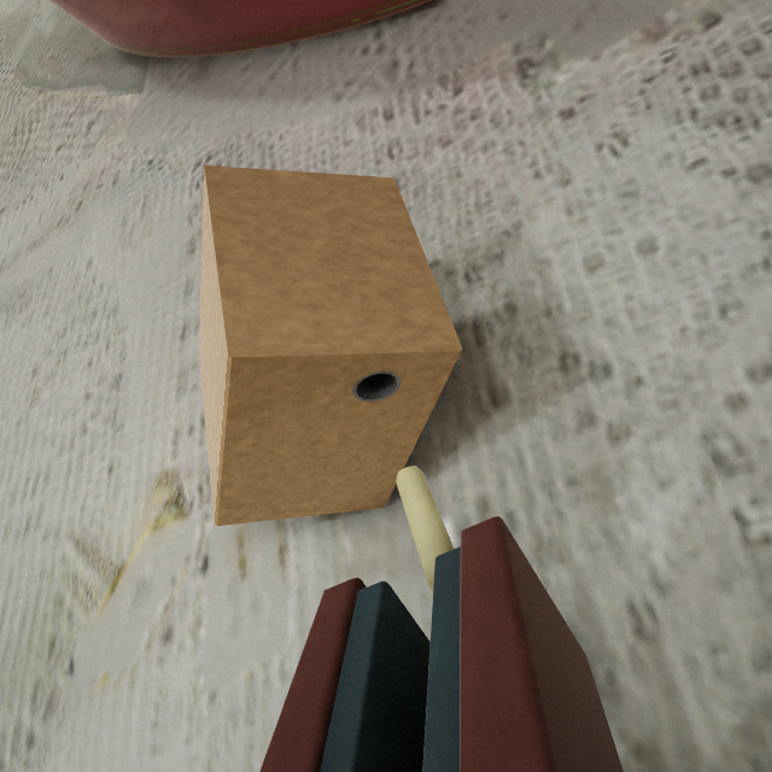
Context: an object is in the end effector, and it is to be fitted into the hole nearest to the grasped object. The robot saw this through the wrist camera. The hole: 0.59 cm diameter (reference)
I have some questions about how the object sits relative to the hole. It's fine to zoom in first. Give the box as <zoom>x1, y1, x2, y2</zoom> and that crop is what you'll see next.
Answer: <zoom>200, 210, 590, 600</zoom>
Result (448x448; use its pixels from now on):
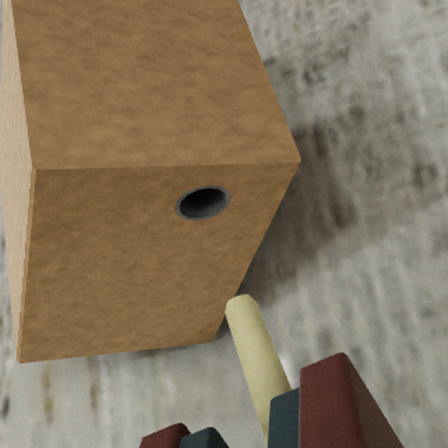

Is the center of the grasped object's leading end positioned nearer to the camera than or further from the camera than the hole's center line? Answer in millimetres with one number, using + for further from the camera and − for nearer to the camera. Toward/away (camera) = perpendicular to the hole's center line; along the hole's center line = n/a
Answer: -3.9

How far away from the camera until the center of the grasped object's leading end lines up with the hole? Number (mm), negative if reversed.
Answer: +3.9

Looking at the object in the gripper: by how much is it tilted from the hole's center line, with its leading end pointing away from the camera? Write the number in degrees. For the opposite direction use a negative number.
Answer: -13

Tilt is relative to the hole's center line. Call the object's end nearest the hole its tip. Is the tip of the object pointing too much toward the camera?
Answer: Yes

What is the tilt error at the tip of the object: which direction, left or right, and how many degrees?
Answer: Left, 4°

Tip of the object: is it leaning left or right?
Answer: Left.

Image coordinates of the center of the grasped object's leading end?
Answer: (237, 299)

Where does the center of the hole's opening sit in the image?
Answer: (203, 203)

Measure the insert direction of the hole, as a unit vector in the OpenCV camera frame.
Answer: [-0.23, -0.79, 0.57]

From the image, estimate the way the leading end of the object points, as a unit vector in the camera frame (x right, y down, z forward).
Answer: [-0.32, -0.87, 0.37]

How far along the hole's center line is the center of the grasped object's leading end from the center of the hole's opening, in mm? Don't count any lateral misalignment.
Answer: 15.6 mm

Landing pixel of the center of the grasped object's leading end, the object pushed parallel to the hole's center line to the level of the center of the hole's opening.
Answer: (203, 183)
